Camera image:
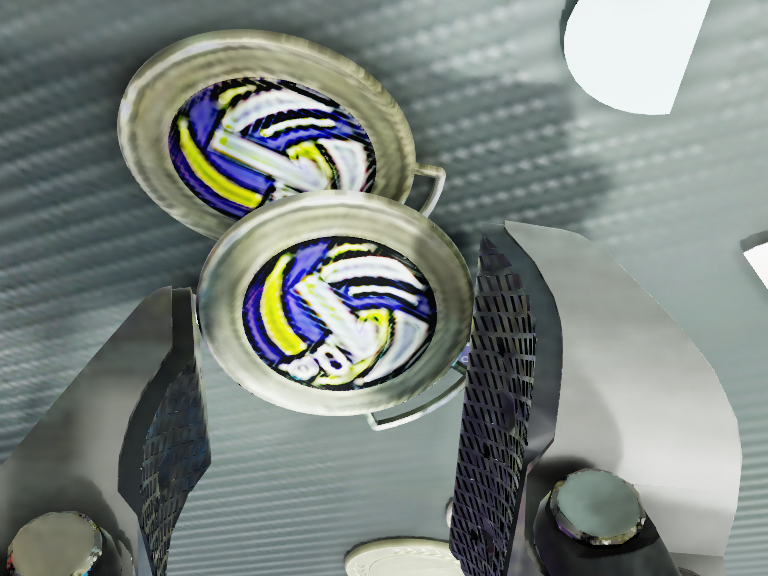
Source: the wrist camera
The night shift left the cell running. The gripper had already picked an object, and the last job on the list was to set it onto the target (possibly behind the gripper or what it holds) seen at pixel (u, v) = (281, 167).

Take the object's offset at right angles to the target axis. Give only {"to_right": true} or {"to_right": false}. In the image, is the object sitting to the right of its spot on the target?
{"to_right": true}

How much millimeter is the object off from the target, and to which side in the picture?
12 mm to the right

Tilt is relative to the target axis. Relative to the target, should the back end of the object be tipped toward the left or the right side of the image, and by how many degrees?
Toward the left side, 3 degrees

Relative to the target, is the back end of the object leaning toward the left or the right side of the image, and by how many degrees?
Toward the right side, 3 degrees

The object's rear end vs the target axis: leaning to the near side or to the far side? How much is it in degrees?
17 degrees to the near side

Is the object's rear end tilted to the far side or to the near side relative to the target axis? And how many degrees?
17 degrees to the near side

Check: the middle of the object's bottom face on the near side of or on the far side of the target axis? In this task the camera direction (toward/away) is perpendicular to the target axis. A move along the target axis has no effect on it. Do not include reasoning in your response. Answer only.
far side

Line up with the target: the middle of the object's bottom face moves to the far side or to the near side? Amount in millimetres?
18 mm to the near side
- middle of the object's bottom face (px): (345, 317)
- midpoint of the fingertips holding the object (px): (335, 302)
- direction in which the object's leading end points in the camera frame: [-0.03, -0.59, 0.81]
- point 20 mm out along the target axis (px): (257, 284)
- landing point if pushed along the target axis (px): (352, 266)
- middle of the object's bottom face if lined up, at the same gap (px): (270, 220)
